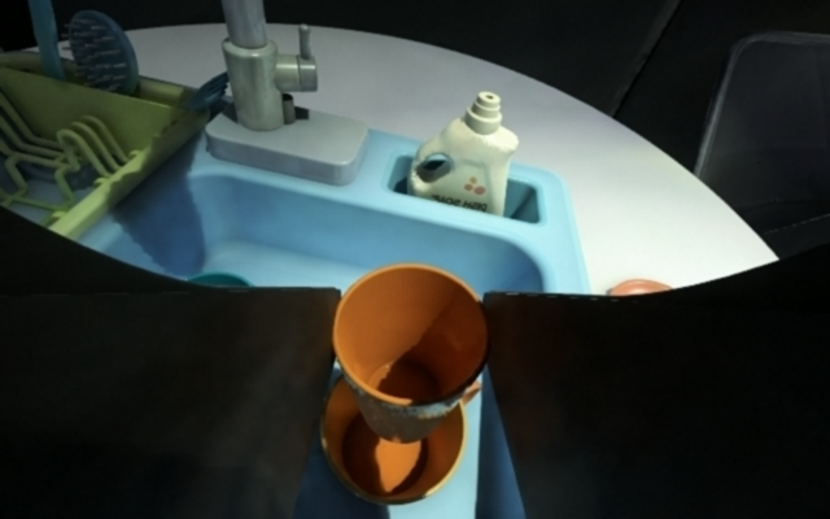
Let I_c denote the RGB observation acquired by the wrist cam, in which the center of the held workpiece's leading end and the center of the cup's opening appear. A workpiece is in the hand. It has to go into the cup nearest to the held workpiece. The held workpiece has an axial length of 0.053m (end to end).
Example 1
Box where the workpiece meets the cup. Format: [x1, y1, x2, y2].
[200, 189, 530, 519]
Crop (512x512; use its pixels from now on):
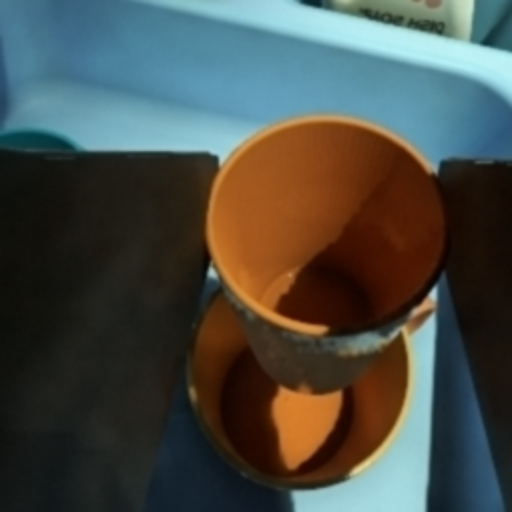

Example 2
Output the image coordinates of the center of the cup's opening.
(303, 354)

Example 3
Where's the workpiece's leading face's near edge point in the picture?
(292, 392)

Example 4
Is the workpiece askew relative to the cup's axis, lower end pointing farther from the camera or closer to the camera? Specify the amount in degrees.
2° farther

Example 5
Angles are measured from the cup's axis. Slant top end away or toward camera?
away

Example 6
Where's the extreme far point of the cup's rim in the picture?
(335, 261)

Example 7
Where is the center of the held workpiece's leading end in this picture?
(315, 326)

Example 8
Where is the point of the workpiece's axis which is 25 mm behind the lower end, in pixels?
(320, 280)

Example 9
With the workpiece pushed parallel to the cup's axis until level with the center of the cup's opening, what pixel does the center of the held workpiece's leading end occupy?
(305, 353)

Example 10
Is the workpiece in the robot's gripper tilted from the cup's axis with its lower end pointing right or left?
right

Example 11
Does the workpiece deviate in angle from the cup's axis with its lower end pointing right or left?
right
